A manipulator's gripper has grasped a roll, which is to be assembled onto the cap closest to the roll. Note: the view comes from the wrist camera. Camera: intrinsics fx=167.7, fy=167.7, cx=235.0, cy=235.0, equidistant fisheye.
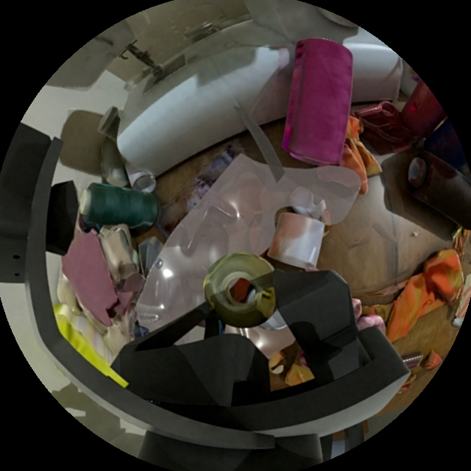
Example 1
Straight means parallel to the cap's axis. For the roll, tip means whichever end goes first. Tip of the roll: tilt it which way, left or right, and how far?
7° to the right
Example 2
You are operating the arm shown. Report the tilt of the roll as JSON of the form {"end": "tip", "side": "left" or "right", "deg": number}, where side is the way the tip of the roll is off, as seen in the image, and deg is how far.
{"end": "tip", "side": "left", "deg": 7}
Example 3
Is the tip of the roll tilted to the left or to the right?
The tip is tilted to the left.
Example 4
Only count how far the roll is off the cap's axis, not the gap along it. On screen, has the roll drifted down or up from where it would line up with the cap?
Up
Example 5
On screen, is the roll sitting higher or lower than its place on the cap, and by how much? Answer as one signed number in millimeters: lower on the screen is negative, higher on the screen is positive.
+17 mm
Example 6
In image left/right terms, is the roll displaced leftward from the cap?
Yes
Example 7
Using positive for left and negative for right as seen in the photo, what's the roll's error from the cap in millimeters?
+20 mm
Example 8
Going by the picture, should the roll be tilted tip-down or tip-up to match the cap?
tip-up
